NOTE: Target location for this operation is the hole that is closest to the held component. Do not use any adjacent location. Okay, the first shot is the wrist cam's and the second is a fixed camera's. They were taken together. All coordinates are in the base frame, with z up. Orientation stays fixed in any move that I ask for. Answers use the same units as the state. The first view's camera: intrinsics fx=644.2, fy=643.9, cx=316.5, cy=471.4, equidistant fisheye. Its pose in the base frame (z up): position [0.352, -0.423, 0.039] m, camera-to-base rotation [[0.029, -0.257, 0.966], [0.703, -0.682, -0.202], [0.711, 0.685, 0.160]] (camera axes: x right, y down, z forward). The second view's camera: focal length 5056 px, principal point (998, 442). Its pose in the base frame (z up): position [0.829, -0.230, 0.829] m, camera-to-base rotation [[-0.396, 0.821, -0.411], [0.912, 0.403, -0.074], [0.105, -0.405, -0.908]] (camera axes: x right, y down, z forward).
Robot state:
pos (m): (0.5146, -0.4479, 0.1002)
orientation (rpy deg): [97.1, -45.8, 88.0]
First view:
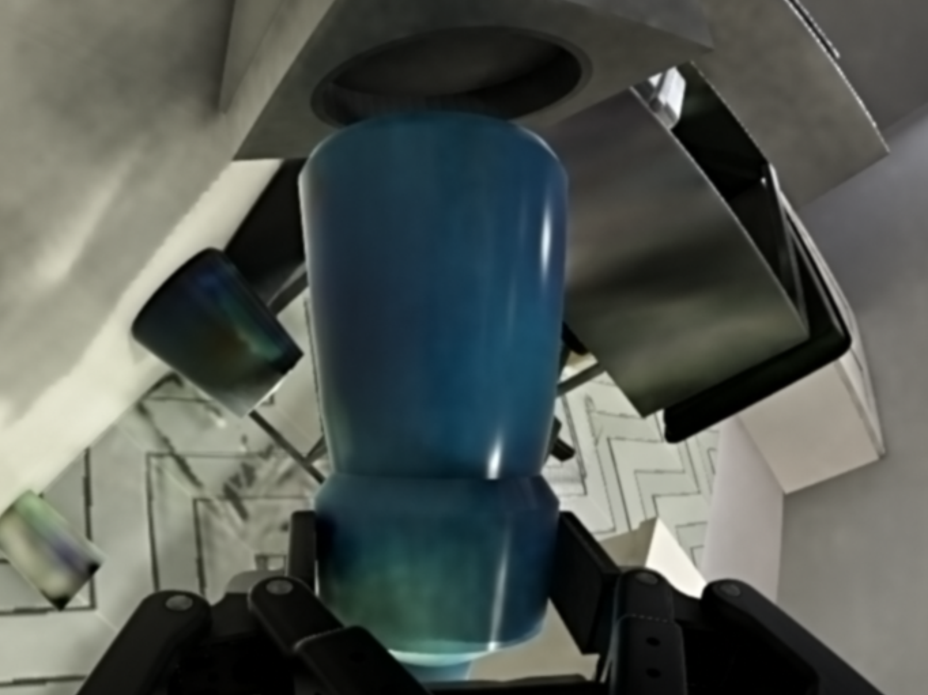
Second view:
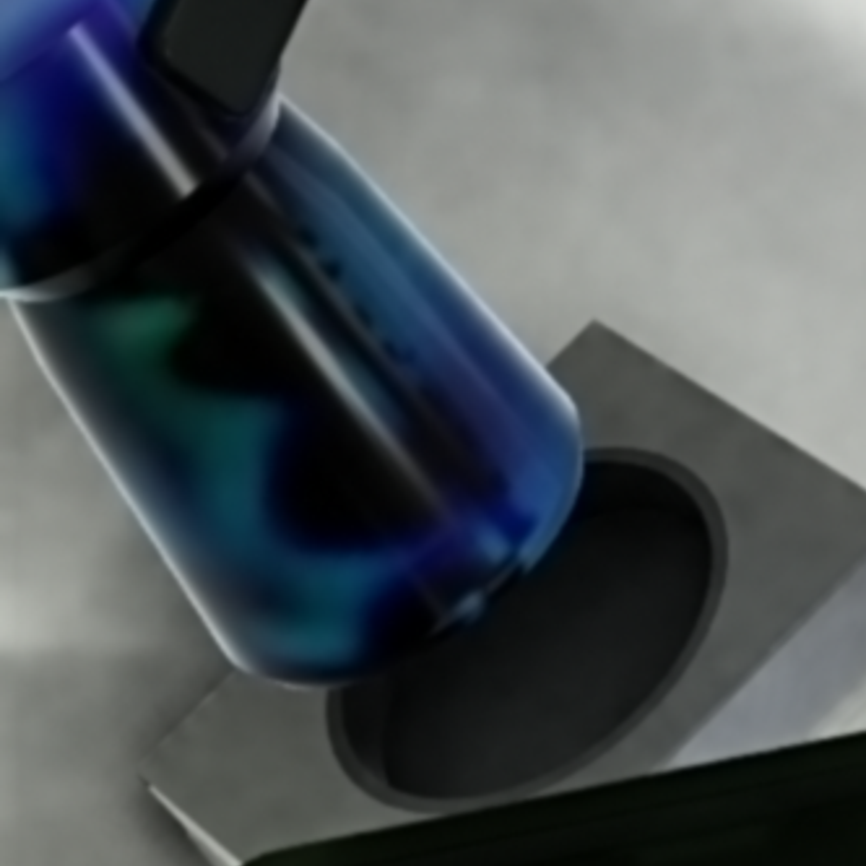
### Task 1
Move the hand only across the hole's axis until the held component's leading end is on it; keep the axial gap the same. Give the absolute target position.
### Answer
(0.5132, -0.4404, 0.1057)
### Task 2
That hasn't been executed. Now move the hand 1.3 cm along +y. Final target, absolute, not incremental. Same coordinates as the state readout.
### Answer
(0.5146, -0.4349, 0.1002)
